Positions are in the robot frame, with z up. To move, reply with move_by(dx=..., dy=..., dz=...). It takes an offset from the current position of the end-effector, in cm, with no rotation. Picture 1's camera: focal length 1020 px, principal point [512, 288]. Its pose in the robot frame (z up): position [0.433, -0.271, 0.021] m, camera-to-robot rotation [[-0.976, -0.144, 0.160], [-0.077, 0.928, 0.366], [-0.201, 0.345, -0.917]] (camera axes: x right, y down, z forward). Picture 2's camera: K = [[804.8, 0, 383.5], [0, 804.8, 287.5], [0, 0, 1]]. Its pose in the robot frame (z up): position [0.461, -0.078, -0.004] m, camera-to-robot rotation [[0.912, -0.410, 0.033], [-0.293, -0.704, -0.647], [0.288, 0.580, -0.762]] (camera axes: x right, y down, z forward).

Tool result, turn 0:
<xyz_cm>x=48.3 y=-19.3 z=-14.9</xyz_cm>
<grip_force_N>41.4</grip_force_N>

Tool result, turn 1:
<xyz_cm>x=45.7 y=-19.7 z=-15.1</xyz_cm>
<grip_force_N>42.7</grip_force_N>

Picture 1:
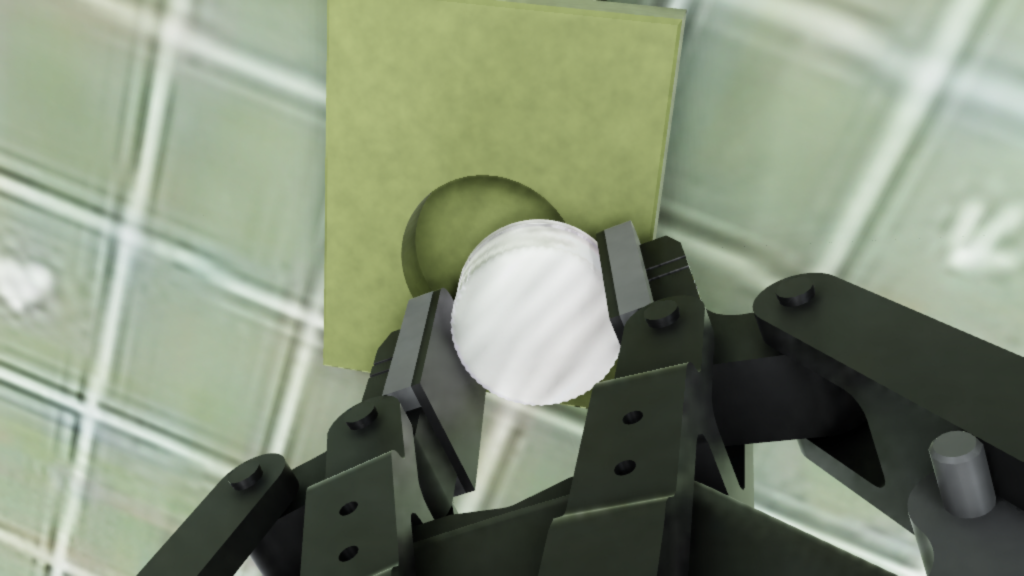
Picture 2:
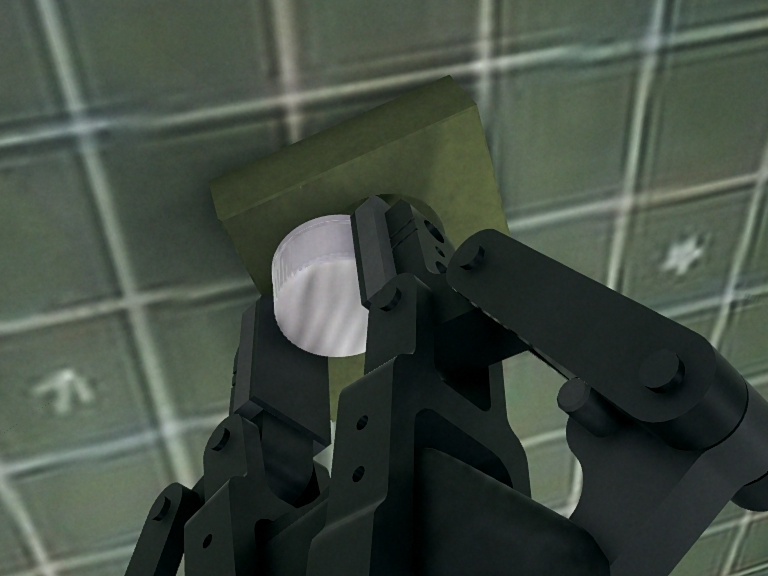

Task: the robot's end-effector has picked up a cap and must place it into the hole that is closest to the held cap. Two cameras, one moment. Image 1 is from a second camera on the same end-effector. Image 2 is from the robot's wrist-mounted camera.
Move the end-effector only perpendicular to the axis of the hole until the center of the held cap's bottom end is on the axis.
move_by(dx=1.1, dy=-0.4, dz=0.0)

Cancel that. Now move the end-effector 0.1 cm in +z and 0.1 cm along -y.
move_by(dx=0.0, dy=-0.1, dz=0.1)
